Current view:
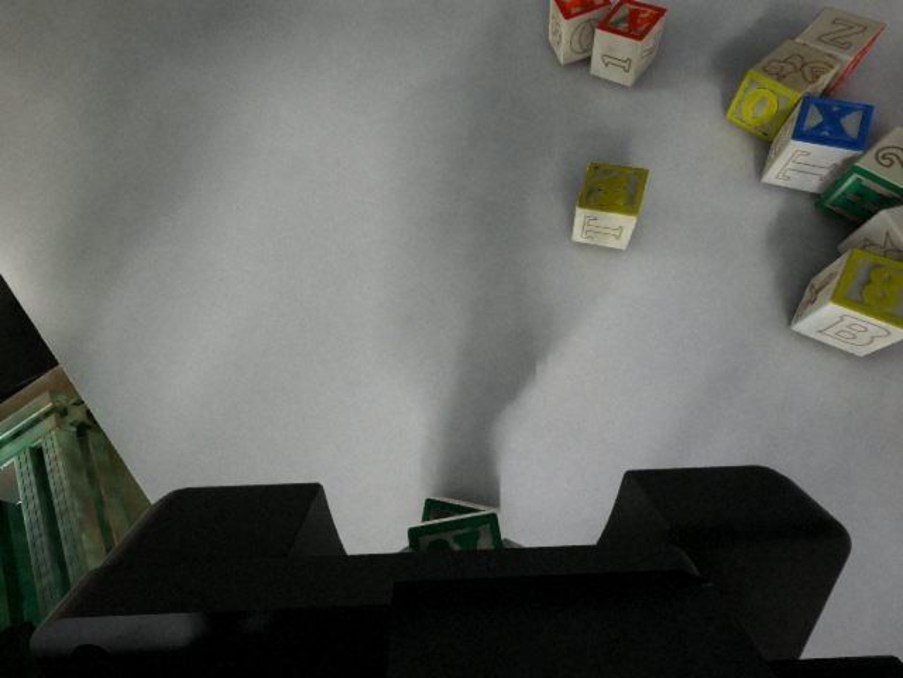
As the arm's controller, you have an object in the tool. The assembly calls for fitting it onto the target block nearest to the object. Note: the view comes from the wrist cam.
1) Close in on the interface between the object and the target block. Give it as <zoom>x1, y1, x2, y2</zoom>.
<zoom>360, 478, 560, 678</zoom>
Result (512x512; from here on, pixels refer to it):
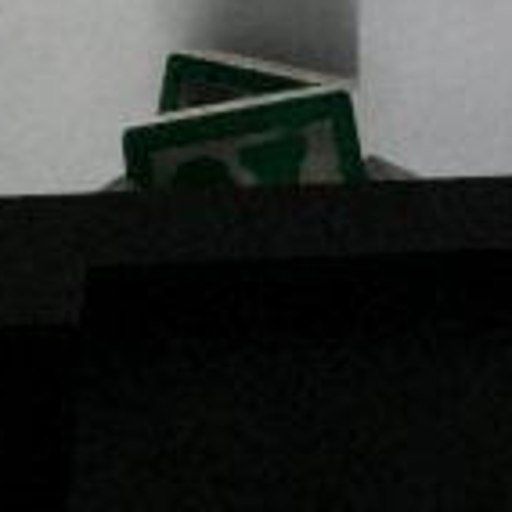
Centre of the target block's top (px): x=237, y=170
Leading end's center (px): x=251, y=208
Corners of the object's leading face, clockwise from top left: x=138, y=118, x=330, y=83, x=371, y=303, x=164, y=342
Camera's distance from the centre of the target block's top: 18.3 cm
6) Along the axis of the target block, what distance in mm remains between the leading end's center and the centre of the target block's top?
Hard to tell when looking along the axis: about 0 to 17 mm. A look from the side would settle it.
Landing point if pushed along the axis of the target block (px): x=257, y=203
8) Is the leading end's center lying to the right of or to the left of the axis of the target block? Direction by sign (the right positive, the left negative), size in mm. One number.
3.0
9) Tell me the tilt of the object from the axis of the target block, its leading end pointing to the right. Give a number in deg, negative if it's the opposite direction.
-10.9
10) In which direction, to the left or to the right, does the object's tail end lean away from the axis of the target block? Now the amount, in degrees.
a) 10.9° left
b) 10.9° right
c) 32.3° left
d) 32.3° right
b
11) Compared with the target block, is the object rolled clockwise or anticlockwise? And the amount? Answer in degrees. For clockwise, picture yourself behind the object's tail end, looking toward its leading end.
20.4° anticlockwise
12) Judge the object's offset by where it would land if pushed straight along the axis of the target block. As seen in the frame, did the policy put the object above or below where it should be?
Below
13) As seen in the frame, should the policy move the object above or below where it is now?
Above
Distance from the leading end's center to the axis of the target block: 5.4 mm
